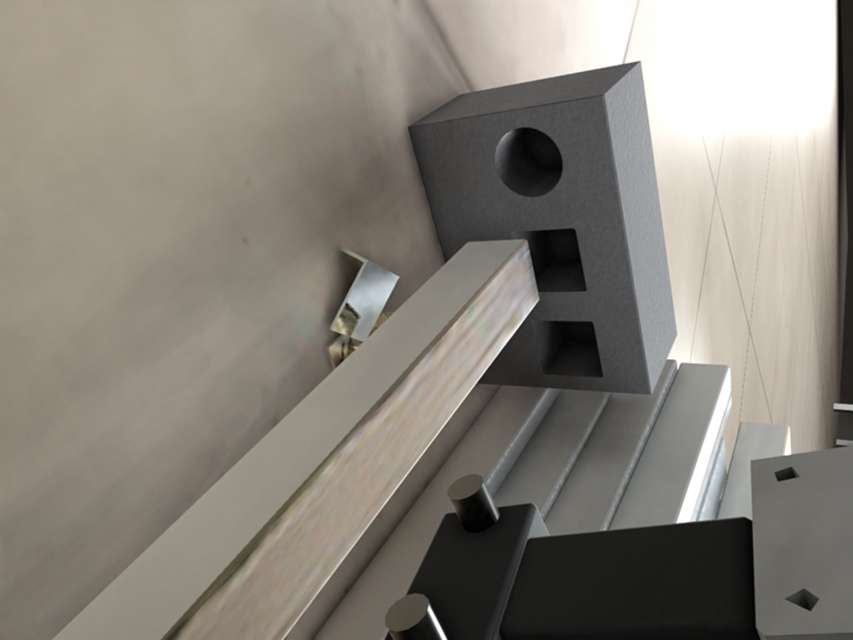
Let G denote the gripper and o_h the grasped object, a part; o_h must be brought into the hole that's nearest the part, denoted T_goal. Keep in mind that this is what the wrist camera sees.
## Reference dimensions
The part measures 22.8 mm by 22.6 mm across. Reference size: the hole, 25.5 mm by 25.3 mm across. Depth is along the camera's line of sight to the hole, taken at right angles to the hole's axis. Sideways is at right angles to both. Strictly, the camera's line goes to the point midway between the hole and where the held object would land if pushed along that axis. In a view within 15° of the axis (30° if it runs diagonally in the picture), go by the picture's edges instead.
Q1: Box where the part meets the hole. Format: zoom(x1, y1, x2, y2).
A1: zoom(380, 130, 670, 420)
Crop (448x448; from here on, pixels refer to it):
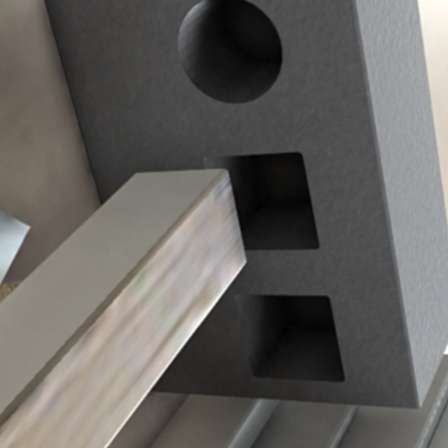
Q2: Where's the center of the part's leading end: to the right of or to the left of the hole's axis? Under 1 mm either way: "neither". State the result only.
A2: Left
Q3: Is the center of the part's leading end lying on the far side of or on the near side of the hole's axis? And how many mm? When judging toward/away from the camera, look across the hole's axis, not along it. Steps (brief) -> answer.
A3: Leading end at (189, 218), hole at (261, 203)
Gap along the axis ≈ 28.1 mm
Pushed straight in, it lands at (236, 165)
Its miss has a component of 13.5 px to the near side
Scale that way ≈ 3.54 px/mm
Offset = 13.5 / 3.54 = 3.8 mm
So: Near side, 3.8 mm
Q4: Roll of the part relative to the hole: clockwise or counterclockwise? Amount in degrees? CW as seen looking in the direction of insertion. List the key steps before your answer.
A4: Across its leading end, its midline runs from (179, 170) to (200, 264)
Matched to the hole, that would run from (178, 170) to (200, 264)
So it's rolled about 1° clockwise
So: Clockwise, 1°
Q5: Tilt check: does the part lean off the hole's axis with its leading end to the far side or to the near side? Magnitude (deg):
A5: Far side, 1°
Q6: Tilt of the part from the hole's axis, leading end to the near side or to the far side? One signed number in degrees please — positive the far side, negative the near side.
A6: 1
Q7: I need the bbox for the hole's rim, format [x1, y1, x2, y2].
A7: [202, 151, 320, 250]
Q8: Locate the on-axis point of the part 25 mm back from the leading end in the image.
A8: (142, 271)
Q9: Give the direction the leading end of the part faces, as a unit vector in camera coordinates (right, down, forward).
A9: [0.47, -0.48, 0.74]
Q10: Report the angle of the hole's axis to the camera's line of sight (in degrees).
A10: 34°
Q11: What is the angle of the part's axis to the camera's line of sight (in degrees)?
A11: 35°
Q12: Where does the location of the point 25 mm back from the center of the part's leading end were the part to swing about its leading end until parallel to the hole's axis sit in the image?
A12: (141, 273)
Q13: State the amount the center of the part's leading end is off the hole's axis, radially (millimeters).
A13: 11.0 mm
